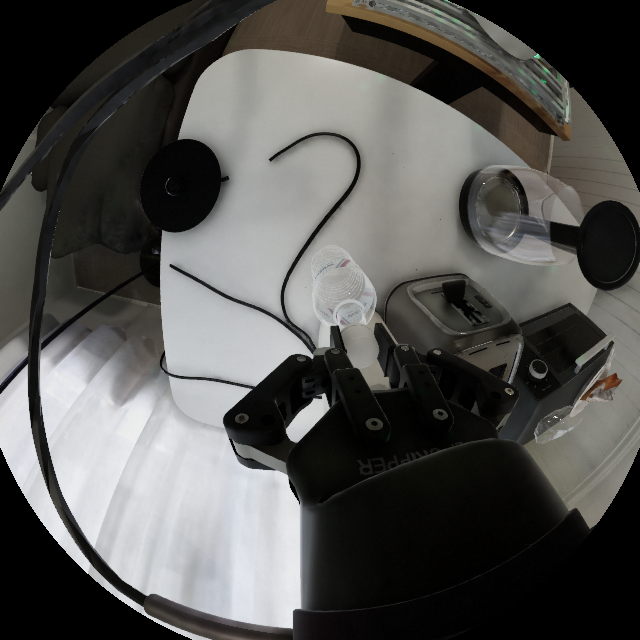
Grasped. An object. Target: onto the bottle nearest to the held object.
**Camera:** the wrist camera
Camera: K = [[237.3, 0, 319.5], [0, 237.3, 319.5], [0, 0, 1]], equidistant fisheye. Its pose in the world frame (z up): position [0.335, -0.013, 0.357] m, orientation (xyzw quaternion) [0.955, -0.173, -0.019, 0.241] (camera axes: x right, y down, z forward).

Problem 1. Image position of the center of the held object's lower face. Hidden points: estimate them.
[355, 339]
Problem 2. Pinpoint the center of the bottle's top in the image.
[352, 324]
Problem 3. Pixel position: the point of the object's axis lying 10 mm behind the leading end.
[358, 347]
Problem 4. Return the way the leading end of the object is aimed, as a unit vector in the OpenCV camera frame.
[-0.05, -0.46, 0.89]
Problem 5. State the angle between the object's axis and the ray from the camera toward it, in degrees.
34.0
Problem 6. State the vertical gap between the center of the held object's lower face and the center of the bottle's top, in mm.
19.2
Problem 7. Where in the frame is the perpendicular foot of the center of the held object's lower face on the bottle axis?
[357, 337]
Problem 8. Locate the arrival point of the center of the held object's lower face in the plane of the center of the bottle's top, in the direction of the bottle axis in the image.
[351, 326]
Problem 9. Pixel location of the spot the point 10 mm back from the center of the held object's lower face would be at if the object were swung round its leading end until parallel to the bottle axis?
[358, 347]
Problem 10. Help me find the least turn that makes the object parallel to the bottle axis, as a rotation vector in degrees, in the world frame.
[0, 0, 0]
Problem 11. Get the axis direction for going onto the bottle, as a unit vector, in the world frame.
[0.00, 0.00, -1.00]
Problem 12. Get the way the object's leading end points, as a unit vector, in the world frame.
[-0.01, -0.01, -1.00]
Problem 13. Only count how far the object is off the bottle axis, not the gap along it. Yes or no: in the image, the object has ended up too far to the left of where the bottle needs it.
Yes
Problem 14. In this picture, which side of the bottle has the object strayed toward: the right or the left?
It has strayed toward the left.
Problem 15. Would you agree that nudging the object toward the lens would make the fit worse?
No
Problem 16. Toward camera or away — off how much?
1.6 mm away from the camera.
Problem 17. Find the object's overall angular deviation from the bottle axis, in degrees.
0.5
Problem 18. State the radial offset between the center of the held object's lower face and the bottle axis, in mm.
2.3
